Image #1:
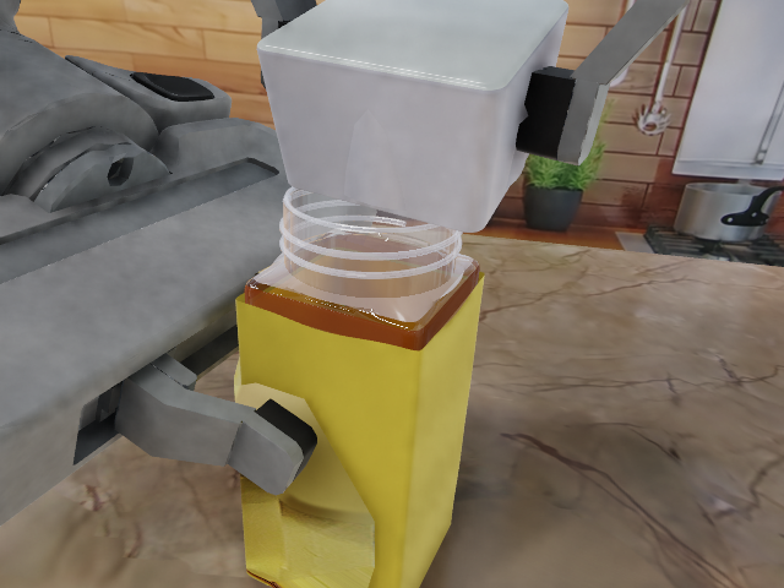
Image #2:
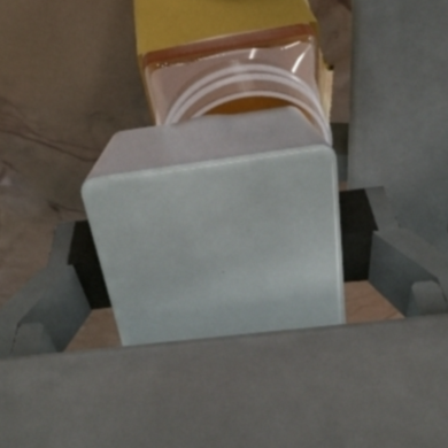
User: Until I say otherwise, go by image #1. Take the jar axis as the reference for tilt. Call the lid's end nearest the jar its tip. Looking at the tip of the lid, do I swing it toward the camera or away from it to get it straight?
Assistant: Toward
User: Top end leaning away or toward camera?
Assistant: toward
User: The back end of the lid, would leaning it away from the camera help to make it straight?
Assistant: Yes
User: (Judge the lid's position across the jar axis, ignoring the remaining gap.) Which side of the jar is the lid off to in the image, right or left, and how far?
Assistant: Right, 11.5 mm
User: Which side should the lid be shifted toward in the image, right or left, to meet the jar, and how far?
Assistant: Left, 11.5 mm
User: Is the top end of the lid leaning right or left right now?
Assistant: Left
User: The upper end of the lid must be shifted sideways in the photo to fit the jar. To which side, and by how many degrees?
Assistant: Right, 4°
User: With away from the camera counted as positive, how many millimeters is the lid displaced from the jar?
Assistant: -2.1 mm
